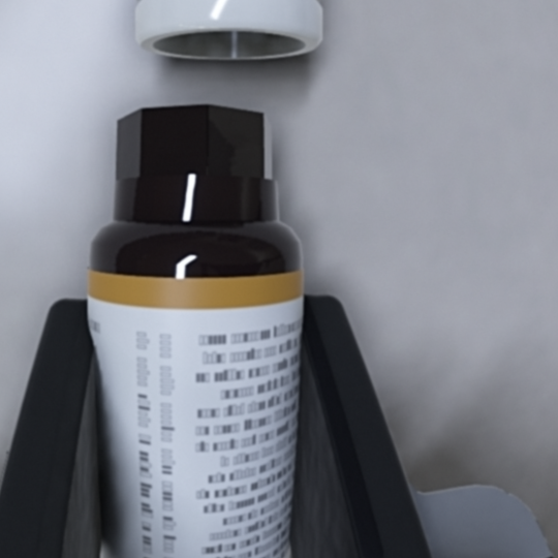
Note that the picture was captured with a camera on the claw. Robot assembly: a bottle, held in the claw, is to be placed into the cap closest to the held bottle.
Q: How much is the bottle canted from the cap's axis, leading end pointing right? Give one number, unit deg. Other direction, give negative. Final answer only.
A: 0
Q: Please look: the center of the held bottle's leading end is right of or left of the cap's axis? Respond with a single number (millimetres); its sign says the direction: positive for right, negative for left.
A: -4.0
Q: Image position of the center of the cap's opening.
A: (229, 46)
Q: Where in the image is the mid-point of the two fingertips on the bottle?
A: (193, 353)
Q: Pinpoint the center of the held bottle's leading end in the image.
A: (195, 122)
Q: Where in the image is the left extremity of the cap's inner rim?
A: (152, 46)
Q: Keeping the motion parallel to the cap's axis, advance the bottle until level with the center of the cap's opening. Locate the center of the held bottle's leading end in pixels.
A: (195, 41)
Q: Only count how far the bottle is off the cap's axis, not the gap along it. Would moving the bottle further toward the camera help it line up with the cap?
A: No
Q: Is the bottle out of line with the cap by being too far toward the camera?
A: Yes
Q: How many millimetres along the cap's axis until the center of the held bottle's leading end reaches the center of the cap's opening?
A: 9.4 mm
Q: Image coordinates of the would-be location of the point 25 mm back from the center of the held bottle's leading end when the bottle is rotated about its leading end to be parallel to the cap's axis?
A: (195, 329)
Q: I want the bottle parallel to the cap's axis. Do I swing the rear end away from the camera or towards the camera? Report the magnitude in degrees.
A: 10° away
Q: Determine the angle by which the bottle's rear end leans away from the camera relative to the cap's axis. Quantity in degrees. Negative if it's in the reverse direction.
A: -10
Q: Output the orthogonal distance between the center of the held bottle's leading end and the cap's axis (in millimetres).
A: 4.9
